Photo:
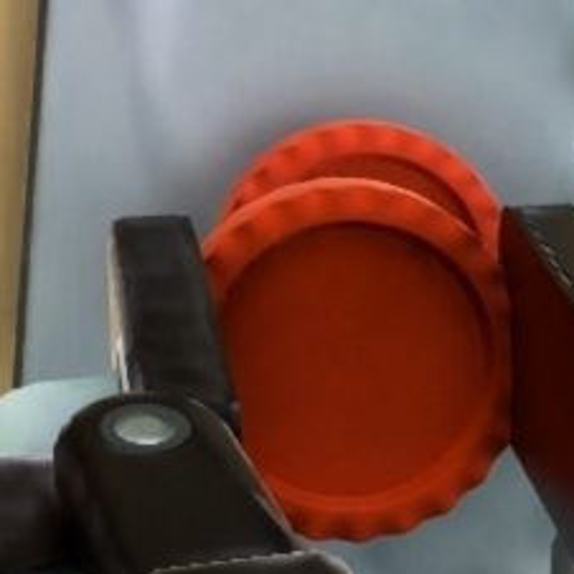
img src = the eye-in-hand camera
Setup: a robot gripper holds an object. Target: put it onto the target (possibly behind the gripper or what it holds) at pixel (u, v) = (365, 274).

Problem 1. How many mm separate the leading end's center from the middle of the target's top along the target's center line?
Unclear from nearly end-on: roughly 10 to 32 mm. A look from the side would help.

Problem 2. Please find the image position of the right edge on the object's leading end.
(511, 349)

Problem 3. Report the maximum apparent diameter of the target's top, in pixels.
301 px

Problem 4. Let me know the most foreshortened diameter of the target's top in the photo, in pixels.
294 px

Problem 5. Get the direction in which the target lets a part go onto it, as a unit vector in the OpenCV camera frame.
[-0.02, -0.04, 1.00]

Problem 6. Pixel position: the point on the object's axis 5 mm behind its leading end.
(347, 363)

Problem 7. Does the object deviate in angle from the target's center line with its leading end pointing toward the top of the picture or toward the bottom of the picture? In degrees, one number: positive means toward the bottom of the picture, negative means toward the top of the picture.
-1

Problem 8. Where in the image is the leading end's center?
(337, 350)

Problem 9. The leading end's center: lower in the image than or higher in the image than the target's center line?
Lower

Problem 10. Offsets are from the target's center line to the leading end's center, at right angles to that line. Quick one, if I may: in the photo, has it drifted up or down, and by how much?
Down, 1.8 mm

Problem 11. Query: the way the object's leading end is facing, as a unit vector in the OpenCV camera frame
[-0.02, -0.06, 1.00]

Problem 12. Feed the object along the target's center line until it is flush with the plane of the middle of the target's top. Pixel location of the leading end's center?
(289, 292)
